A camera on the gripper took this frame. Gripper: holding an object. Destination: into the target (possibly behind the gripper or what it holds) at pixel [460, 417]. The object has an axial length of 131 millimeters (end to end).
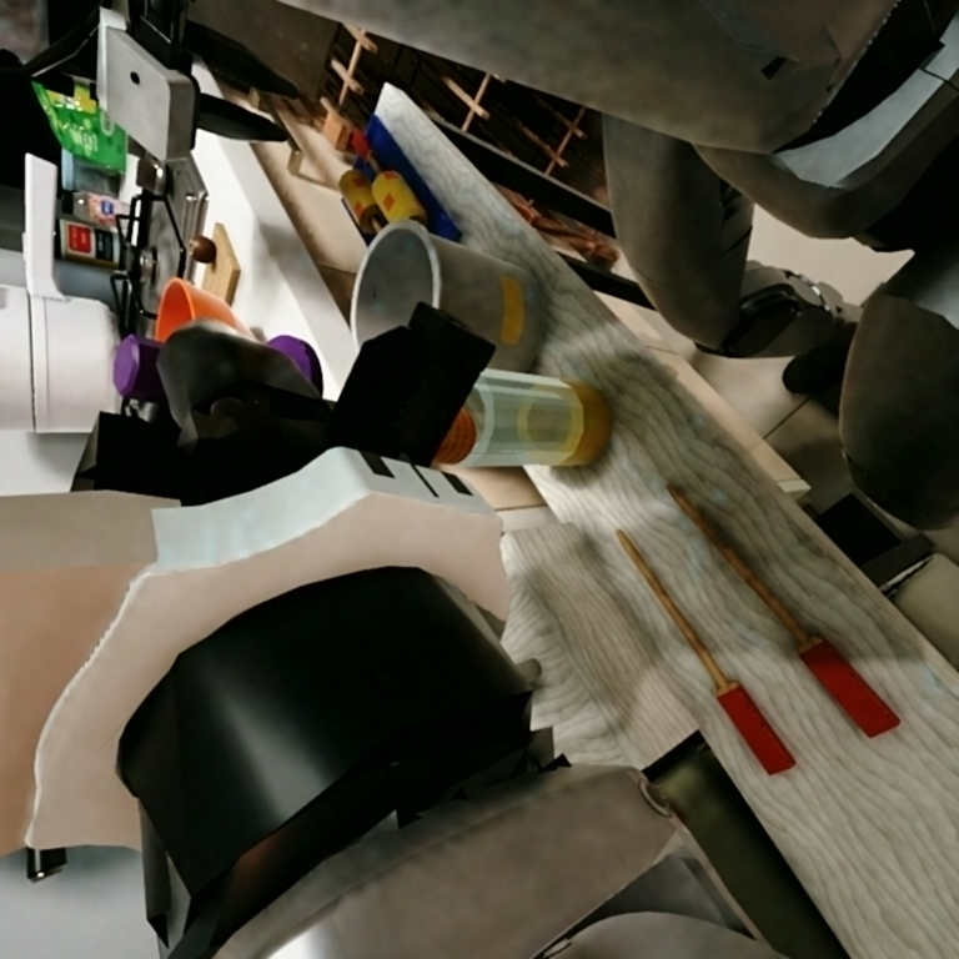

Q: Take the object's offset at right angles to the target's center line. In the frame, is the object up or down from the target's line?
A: It's down from the line in the frame.
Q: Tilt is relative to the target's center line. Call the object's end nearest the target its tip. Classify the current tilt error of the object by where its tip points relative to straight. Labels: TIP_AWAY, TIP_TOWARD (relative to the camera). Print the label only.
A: TIP_AWAY
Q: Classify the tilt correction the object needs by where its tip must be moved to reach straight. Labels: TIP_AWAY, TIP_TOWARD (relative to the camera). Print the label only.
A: TIP_TOWARD
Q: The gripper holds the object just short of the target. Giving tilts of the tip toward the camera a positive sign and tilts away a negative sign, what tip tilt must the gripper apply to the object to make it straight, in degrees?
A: +10.1°
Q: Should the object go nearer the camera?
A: No
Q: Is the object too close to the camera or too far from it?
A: Too close
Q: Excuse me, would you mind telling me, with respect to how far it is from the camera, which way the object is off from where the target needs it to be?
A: Too near the camera
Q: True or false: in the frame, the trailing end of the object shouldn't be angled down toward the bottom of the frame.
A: False
